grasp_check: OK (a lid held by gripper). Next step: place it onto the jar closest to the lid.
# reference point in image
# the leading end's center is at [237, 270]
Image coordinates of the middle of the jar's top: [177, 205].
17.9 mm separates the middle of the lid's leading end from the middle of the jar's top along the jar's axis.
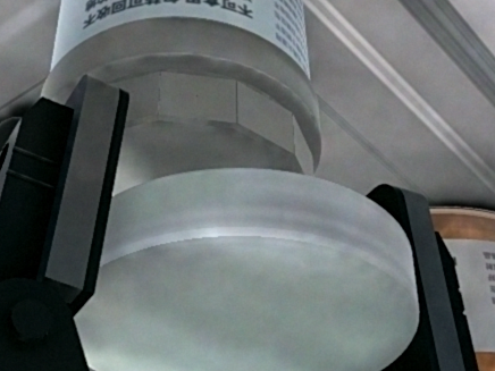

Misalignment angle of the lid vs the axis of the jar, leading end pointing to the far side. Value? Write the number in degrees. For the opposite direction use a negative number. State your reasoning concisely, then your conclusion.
Leading end at [237, 270]
10 mm back along its center line: [237, 328]
If it were straight, that would be at [238, 328]
The difference has a component of 0.7 px to the far side
At about 3.36 px/mm, that's 0.7 / 3.36 = 0.2 mm
Its back end leans asin(0.2 / 10) = 1° that way, so its leading end points to the near side
Answer: -1

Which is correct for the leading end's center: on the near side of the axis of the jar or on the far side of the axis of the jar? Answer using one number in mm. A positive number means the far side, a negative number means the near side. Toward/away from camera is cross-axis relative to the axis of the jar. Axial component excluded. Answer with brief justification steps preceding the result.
Leading end at [237, 270], jar at [177, 205]
Gap along the axis ≈ 17.9 mm
Pushed straight on, it lands at [235, 176]
Its miss has a component of 28.8 px to the near side
Scale that way ≈ 3.62 px/mm
Offset = 28.8 / 3.62 = 8.0 mm
Answer: -8.0

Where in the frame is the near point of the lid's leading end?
[243, 166]

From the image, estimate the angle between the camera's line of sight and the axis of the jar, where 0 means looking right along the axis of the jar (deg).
54 deg

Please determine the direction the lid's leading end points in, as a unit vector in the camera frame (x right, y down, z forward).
[0.01, -0.82, 0.58]
